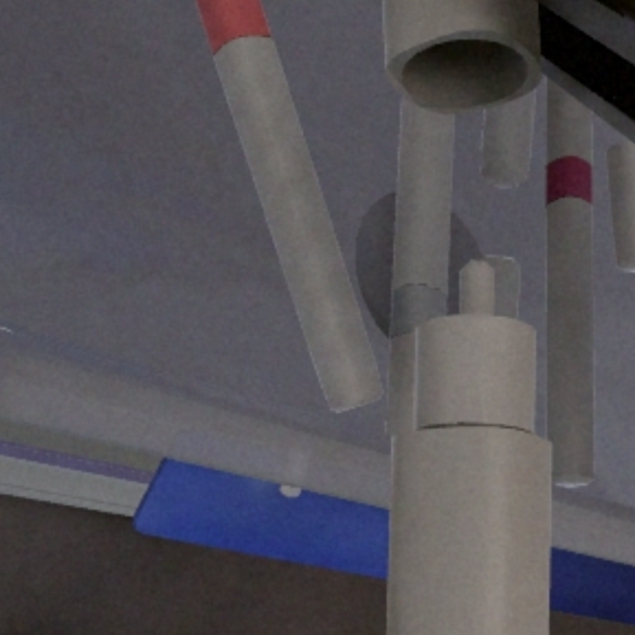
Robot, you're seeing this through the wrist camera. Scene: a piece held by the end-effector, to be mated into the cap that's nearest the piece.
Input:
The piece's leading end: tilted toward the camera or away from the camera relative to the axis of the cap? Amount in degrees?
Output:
0°
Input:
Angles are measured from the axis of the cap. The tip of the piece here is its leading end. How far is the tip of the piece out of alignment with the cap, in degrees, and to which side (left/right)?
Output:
5 degrees, right
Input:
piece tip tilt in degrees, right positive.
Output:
5
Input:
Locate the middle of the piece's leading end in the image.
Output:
[477, 260]
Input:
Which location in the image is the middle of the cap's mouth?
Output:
[464, 75]
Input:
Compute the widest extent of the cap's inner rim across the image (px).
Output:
126 px
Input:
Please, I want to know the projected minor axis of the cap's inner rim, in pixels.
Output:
67 px
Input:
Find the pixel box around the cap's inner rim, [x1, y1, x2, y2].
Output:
[401, 38, 527, 107]
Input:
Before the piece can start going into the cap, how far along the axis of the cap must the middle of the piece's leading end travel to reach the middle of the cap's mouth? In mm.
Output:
16.5 mm
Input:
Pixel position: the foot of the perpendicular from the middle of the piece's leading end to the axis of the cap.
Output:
[475, 261]
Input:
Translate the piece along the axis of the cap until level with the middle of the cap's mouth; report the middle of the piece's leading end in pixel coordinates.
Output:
[467, 74]
